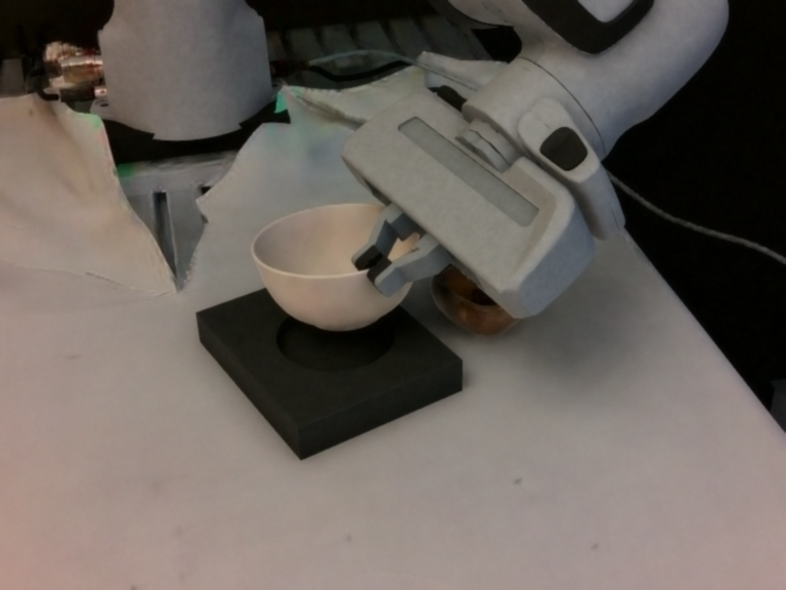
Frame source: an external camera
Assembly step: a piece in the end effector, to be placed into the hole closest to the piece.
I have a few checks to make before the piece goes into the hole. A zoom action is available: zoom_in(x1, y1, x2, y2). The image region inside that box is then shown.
zoom_in(200, 150, 470, 420)
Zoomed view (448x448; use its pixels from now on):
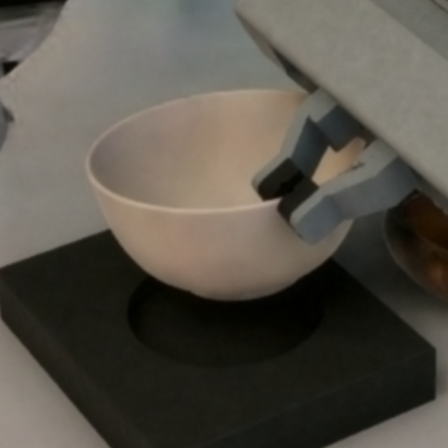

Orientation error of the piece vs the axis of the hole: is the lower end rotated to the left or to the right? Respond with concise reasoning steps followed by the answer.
Lower end at (242, 270)
50 mm back along its center line: (230, 164)
If it were straight, that would be at (236, 170)
The difference has a component of 6.2 px to the left
At about 2.43 px/mm, that's 6.2 / 2.43 = 2.6 mm
Its upper end leans asin(2.6 / 50) = 3° that way, so its lower end points to the right
So: right

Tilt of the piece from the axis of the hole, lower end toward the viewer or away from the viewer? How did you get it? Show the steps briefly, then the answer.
If it were straight, the piece would be seen about 55° from end-on
It's seen about 62° from end-on
Its upper end leans 62 - 55 = 7° away from the viewer, so its lower end points toward the viewer
So: toward

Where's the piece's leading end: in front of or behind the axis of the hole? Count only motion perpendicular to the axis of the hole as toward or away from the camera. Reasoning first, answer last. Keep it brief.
Lower end at (242, 270), hole at (226, 306)
Gap along the axis ≈ 10.6 mm
Pushed straight in, it lands at (243, 290)
Its miss has a component of 14.8 px away from the viewer
Scale that way ≈ 1.38 px/mm
Offset = 14.8 / 1.38 = 10.7 mm
So: behind

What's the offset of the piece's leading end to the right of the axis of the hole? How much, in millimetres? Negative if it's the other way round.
7.9

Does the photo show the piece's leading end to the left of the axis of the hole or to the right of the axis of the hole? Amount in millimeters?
right, 7.9 mm

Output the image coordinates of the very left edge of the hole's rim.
(127, 312)

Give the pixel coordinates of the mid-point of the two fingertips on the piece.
(277, 217)

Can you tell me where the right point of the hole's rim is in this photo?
(324, 300)

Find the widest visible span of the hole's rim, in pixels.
198 px

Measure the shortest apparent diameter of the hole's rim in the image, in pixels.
116 px

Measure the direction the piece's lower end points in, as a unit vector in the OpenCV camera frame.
[0.08, 0.88, 0.46]

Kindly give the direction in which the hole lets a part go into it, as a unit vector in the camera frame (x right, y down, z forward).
[0.02, 0.83, 0.56]

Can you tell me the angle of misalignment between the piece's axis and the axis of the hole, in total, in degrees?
8°
